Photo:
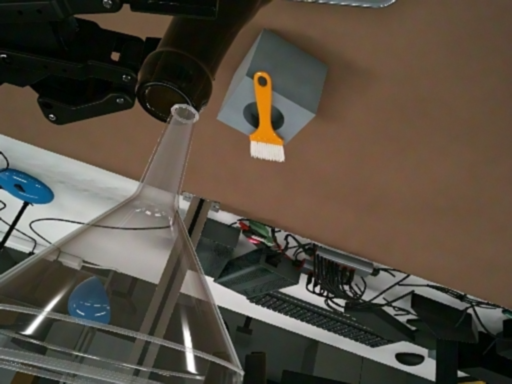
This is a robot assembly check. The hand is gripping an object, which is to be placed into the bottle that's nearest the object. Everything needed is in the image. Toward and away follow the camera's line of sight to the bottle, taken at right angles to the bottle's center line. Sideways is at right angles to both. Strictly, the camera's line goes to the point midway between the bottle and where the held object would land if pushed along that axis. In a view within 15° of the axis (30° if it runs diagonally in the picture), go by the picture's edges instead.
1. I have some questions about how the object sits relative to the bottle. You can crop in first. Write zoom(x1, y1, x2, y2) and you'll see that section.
zoom(120, 80, 260, 220)
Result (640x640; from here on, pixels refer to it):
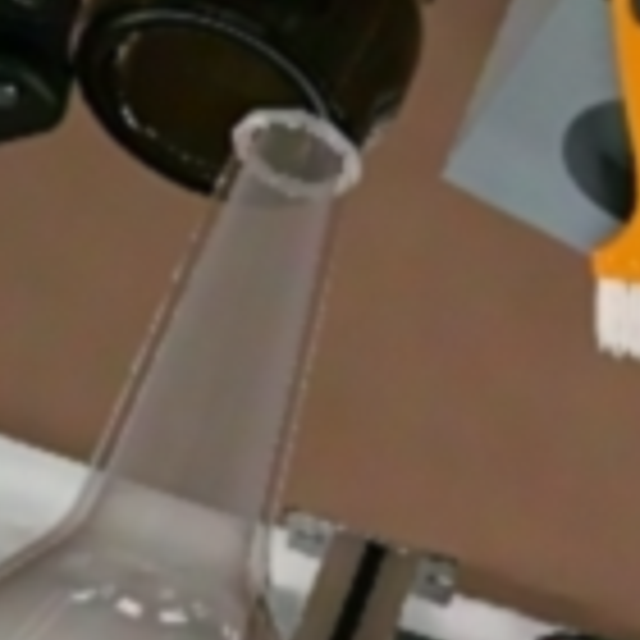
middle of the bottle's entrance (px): [210, 110]
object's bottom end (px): [299, 147]
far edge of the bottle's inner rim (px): [186, 165]
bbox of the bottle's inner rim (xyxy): [110, 32, 310, 182]
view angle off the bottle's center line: 54°
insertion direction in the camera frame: [0.26, -0.82, 0.51]
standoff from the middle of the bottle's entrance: 0.0016 m
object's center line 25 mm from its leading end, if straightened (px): [204, 352]
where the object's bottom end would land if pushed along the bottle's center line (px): [304, 135]
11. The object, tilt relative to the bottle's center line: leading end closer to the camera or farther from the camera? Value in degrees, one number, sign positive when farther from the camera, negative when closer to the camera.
-1
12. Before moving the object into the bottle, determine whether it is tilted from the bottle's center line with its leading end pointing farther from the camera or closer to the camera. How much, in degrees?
1° closer
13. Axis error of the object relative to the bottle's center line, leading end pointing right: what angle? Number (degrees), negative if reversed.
-5
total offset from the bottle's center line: 0.0095 m
